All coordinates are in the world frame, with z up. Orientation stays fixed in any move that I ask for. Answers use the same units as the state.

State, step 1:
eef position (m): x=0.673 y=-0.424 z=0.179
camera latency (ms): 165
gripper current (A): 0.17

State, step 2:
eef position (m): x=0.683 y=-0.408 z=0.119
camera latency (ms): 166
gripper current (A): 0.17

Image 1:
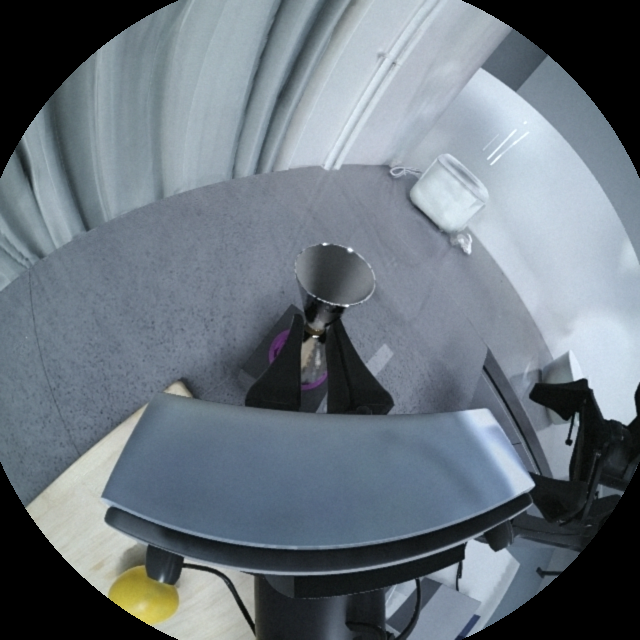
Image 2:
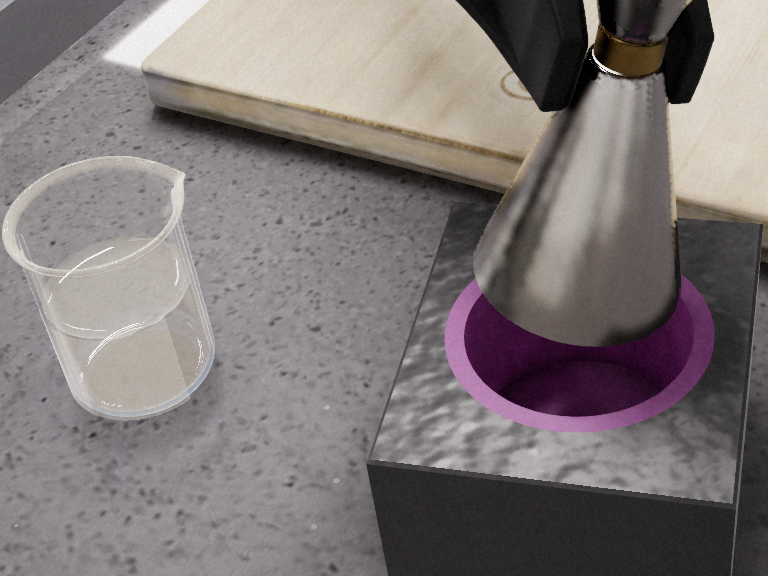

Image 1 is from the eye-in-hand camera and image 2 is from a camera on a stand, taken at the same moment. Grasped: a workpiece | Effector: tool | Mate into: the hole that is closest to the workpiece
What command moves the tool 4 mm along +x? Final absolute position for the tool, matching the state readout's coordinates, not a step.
x=0.687 y=-0.408 z=0.119

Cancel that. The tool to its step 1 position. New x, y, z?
x=0.673 y=-0.424 z=0.179

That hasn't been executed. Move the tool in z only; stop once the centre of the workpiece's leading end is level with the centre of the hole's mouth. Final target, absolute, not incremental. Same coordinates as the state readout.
x=0.683 y=-0.408 z=0.106

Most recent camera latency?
166 ms
